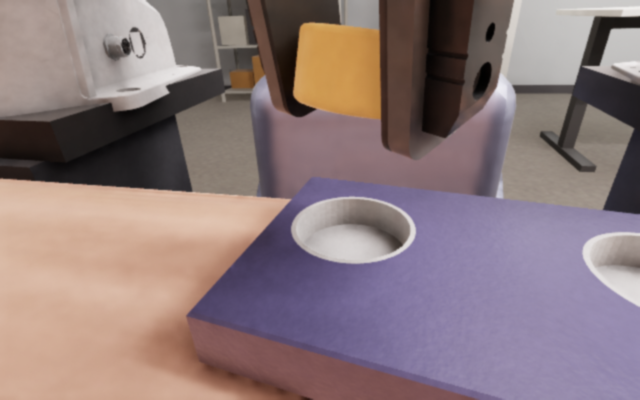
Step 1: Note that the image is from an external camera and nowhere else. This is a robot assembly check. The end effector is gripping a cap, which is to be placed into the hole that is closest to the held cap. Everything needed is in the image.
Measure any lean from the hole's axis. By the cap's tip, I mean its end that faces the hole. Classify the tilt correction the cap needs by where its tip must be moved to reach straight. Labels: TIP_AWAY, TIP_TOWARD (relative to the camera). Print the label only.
TIP_AWAY
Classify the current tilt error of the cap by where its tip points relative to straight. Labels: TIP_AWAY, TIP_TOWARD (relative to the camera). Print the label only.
TIP_TOWARD
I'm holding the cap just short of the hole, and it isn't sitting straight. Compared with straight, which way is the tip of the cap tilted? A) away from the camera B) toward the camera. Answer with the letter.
B
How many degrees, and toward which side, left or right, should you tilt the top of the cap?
8.9 degrees, left
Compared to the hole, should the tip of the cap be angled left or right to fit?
Right.
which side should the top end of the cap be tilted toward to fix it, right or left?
left
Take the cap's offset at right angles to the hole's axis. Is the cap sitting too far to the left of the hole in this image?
No
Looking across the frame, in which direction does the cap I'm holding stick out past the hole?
To the right.
